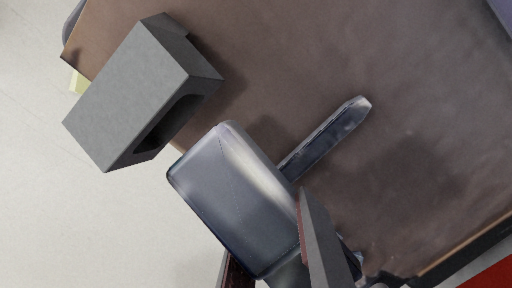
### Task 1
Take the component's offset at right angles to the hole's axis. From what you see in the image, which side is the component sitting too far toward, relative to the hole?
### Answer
The right
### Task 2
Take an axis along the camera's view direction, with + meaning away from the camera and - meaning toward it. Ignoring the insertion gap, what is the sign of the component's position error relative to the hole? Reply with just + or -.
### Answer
-
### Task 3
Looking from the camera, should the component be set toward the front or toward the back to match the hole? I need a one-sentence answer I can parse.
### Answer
It should be set toward the back.
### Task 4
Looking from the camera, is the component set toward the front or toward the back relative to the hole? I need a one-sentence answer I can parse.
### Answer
It is set toward the front.
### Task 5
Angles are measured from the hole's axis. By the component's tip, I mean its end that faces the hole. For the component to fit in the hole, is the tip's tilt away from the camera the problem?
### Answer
No
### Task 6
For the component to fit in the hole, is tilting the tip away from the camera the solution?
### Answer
Yes
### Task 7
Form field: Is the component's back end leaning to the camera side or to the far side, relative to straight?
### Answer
The back end leans 6° to the far side.
